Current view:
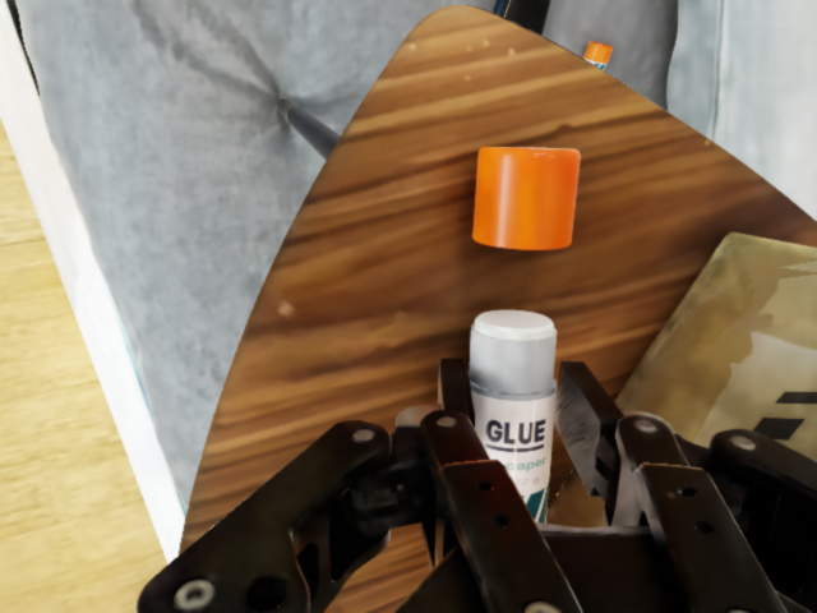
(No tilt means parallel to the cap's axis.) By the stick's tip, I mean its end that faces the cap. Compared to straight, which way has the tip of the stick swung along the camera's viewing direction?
Away from the camera
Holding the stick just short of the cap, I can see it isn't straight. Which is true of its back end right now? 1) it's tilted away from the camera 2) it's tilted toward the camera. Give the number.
2
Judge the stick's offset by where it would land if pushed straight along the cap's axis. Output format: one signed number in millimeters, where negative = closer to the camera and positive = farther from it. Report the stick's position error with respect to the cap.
-3.4
